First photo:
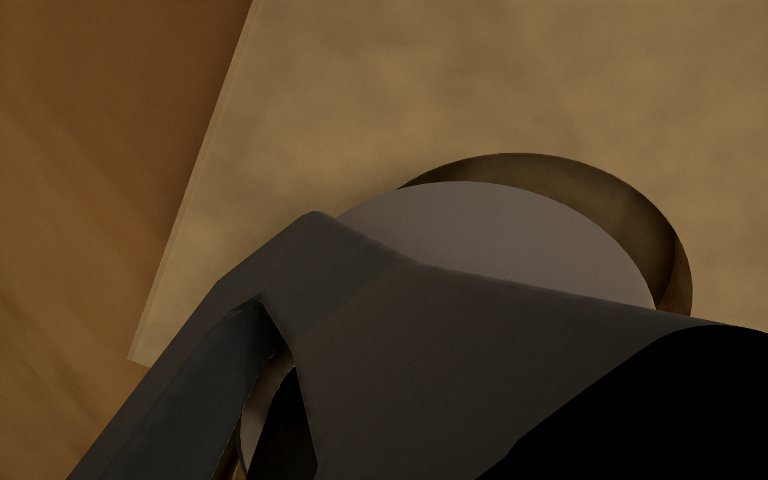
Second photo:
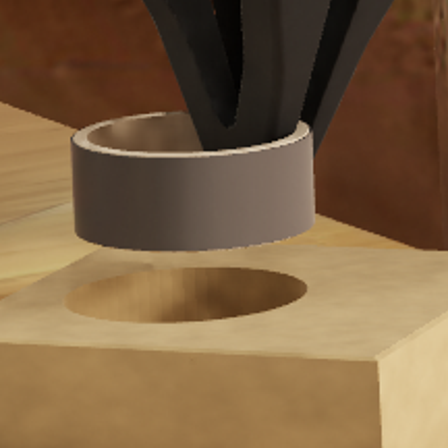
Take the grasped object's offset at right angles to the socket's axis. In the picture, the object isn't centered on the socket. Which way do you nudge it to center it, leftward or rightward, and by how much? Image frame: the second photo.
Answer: Leftward, 2.4 mm
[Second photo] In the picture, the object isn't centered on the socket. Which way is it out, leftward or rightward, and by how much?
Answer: Rightward, 2.4 mm
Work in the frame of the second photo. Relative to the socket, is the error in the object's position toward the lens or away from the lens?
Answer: Away from the lens
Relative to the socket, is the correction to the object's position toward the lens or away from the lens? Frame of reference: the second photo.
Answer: Toward the lens
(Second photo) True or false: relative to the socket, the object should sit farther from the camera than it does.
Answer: False
